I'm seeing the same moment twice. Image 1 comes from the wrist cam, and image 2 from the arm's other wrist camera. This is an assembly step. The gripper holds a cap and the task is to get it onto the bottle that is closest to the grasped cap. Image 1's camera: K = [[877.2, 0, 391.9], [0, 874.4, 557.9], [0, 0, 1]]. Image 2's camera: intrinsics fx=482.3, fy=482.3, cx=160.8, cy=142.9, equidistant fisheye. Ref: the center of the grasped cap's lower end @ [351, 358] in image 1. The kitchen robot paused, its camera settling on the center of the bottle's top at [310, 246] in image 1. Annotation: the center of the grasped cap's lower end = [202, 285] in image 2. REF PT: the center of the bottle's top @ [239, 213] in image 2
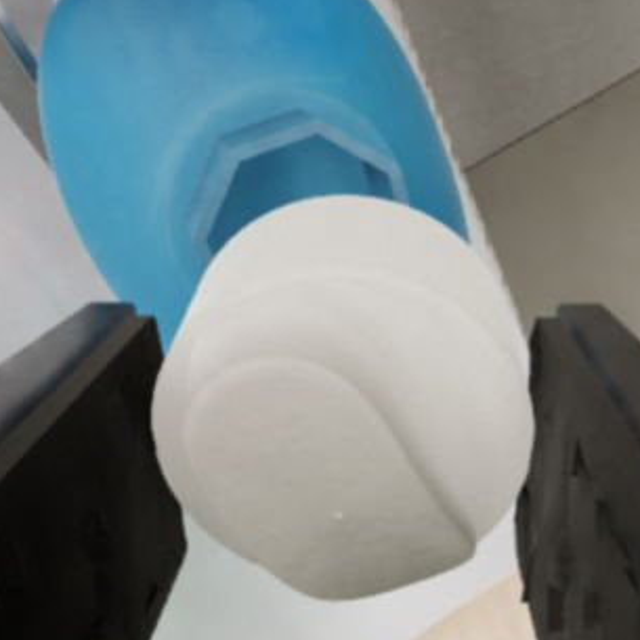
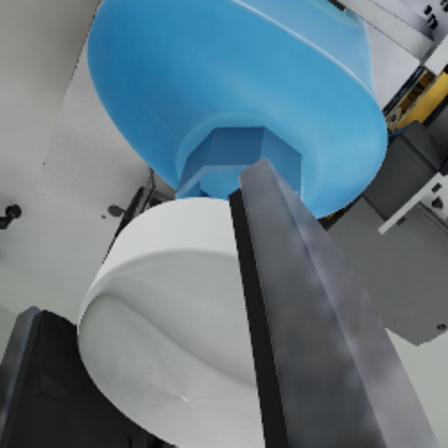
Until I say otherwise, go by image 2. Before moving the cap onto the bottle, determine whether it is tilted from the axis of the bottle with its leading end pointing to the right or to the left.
left
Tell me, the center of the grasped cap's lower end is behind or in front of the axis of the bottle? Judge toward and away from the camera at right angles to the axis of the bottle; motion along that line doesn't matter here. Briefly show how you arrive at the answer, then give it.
Image 2: leading end at [202, 285], bottle at [239, 213]
Image 1: leading end at [351, 358], bottle at [310, 246]
Let g be the gap along the axis, d the offset away from image 2's camera, and s the offset to the right in image 2
s ≈ -3.6 mm
In image 2 it looks 12.5 mm out along the axis: 0.71 g + 0.71 d + 0.02 s = 12.5
In image 1 it looks -4.2 mm across the axis (right is positive): 1.0 d - 0.1 s = -4.2
Solving: g = 22.3 mm, d = -4.6 mm
So: in front
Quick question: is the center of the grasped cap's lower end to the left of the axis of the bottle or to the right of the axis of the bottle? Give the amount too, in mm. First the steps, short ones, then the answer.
Leading end at [202, 285], bottle at [239, 213]
Gap along the axis ≈ 22.3 mm
Pushed straight on, it lands at [224, 193]
Its miss has a component of 18.3 px to the left
Scale that way ≈ 5.09 px/mm
Offset = 18.3 / 5.09 = 3.6 mm
So: left, 3.6 mm
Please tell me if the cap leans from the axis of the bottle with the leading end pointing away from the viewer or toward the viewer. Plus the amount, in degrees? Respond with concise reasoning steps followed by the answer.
If it were straight, the cap would be seen about 54° from end-on
It's seen about 36° from end-on
Its tail end leans 54 - 36 = 18° toward the viewer, so its leading end points away from the viewer
So: away, 18°
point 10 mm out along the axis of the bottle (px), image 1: [329, 267]
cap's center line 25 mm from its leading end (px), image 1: [337, 519]
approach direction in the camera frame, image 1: [-0.27, -0.51, 0.82]
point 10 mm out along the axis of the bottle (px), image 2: [231, 251]
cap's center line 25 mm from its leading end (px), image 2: [185, 403]
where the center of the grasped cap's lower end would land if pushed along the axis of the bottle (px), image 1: [307, 297]
